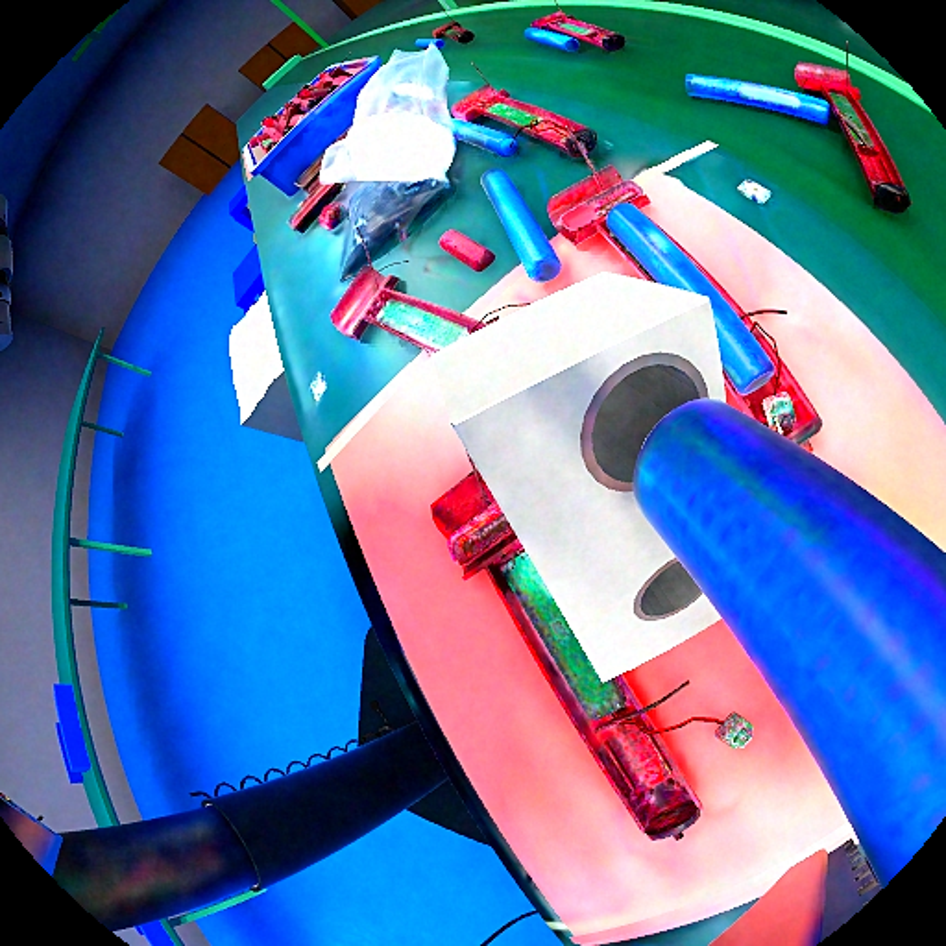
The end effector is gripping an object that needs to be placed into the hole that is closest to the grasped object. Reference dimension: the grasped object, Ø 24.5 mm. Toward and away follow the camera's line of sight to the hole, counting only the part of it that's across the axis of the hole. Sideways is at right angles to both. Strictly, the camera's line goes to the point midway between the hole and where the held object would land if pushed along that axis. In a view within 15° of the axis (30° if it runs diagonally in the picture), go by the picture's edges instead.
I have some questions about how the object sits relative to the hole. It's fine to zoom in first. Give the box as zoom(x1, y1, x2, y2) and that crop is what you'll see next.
zoom(490, 280, 900, 690)
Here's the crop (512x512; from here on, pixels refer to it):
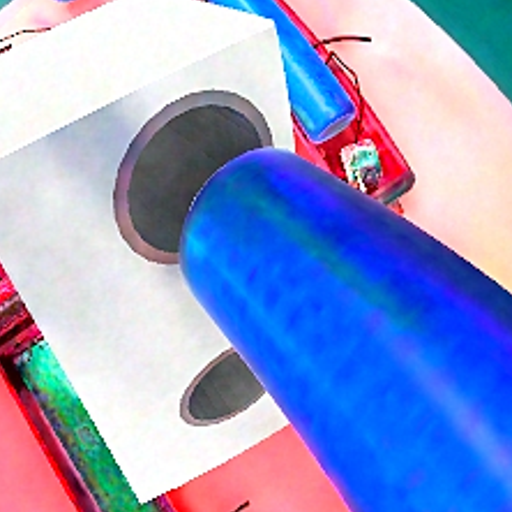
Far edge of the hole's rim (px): [241, 220]
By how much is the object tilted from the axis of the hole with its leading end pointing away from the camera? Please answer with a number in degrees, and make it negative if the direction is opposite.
5
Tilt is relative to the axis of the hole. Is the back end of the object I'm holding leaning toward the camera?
Yes.
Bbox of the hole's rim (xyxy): [127, 104, 264, 253]
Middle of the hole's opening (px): [200, 183]
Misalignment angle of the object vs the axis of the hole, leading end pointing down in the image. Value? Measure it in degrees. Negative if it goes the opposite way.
2
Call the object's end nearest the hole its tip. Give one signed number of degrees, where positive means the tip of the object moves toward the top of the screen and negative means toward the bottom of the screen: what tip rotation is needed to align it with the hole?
2
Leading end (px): [247, 226]
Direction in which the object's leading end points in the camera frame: [-0.11, -0.45, 0.89]
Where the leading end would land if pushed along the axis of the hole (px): [199, 183]
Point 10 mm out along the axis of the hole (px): [234, 213]
